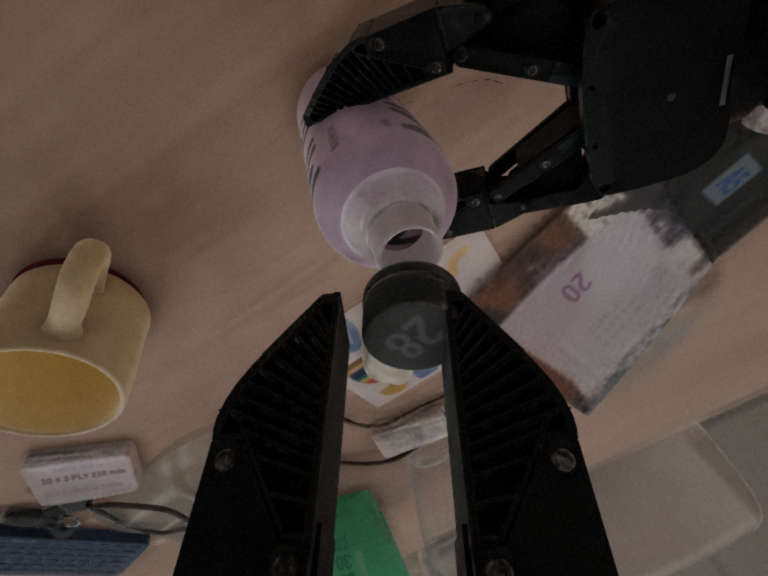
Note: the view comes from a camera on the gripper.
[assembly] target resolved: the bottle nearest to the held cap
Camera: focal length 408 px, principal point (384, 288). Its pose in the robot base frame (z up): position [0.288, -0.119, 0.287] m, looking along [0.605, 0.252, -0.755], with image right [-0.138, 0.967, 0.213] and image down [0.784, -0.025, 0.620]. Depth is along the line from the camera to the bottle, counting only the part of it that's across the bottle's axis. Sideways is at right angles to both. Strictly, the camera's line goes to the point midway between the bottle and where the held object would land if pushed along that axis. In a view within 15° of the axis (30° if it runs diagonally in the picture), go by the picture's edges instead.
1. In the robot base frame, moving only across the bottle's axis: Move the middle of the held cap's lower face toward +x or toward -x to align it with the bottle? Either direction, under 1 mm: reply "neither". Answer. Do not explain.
-x
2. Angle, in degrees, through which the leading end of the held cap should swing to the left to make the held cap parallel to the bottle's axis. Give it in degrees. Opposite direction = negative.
13
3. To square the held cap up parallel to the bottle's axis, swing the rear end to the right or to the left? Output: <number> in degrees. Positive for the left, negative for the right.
-13
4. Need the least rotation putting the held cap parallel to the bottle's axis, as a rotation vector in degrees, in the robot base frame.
[-13, -3, 0]
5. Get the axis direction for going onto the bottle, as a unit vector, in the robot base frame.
[0.00, 0.00, -1.00]
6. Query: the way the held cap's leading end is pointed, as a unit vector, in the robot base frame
[-0.06, 0.23, -0.97]
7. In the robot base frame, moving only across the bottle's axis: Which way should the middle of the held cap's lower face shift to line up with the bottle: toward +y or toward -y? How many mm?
+y, 5.5 mm
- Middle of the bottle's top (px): (411, 255)
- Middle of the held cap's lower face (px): (411, 298)
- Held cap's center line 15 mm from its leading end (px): (413, 334)
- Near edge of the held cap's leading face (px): (395, 261)
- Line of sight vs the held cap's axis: 42°
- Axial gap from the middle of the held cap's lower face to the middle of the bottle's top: 22.1 mm
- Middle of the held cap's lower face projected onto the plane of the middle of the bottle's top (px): (395, 258)
